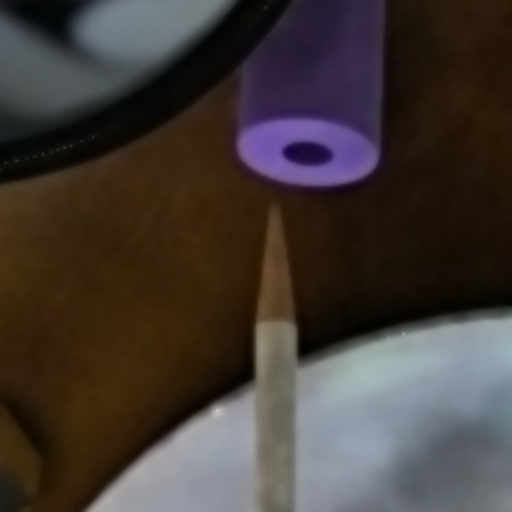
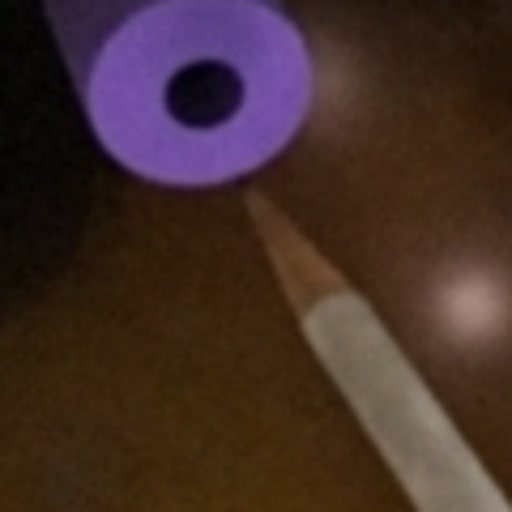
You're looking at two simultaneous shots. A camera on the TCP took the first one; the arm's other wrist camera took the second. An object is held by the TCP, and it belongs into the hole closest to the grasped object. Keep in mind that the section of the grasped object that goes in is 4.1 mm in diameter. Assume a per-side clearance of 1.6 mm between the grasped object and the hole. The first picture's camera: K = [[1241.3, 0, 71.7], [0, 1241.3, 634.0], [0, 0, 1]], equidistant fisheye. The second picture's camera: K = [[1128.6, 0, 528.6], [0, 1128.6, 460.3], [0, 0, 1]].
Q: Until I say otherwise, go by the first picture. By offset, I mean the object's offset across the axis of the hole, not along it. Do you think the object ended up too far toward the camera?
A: No

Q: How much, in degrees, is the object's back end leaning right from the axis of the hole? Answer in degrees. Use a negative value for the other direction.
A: 5

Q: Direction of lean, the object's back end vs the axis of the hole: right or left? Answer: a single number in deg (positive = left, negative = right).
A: -5

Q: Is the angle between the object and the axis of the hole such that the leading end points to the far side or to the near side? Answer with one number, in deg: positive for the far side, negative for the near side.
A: -3

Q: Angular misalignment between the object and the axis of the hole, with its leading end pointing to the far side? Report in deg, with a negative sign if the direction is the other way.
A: -3
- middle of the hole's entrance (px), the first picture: (307, 154)
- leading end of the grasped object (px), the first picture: (275, 192)
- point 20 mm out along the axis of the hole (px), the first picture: (298, 279)
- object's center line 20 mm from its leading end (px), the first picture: (275, 321)
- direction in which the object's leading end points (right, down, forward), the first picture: [0.04, -1.00, 0.05]
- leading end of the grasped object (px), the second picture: (239, 176)
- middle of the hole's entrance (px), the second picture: (204, 95)
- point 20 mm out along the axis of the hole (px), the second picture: (275, 239)
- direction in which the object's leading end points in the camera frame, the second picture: [-0.52, -0.70, 0.49]
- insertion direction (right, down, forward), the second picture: [-0.43, -0.75, 0.49]
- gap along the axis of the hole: 5 mm
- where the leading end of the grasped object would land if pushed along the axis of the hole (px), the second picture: (224, 145)
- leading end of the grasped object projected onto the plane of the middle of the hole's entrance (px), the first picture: (277, 164)

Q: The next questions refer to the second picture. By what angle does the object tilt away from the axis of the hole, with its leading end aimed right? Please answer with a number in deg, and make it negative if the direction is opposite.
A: -6

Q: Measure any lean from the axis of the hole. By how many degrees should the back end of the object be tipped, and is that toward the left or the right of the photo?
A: 6°, toward the left.
